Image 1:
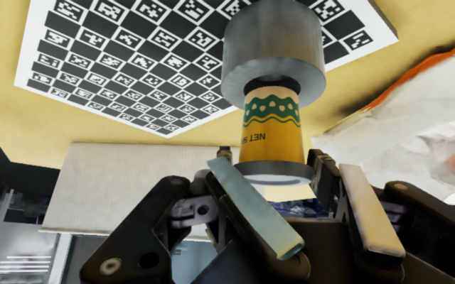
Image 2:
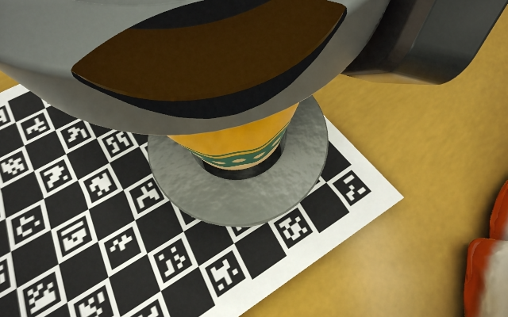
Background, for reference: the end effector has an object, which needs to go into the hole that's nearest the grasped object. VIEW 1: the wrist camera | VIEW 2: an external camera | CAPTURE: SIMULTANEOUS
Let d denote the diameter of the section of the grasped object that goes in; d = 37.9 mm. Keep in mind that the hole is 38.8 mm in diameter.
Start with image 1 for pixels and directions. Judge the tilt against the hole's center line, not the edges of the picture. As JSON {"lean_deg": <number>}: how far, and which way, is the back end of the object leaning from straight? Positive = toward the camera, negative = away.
{"lean_deg": -4}

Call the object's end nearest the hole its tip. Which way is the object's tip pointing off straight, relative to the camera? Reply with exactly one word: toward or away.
toward
